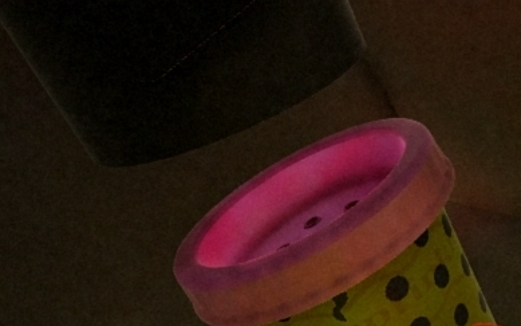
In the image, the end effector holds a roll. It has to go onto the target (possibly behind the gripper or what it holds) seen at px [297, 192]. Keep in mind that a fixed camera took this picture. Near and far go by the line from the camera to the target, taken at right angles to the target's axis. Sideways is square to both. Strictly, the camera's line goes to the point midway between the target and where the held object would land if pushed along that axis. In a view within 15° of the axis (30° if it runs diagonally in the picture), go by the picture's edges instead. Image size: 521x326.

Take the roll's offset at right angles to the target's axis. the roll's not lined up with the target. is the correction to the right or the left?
to the right

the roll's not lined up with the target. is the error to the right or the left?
to the left

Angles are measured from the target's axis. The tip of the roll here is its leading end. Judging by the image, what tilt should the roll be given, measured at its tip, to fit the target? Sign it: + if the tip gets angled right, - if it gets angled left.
5°
